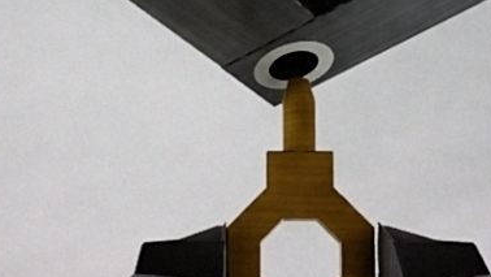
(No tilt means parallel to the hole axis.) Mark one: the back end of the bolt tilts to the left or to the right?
left
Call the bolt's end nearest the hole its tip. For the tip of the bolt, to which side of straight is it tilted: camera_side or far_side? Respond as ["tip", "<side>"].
["tip", "camera_side"]
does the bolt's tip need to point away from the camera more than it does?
yes
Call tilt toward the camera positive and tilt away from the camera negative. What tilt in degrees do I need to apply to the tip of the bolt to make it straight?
-19°
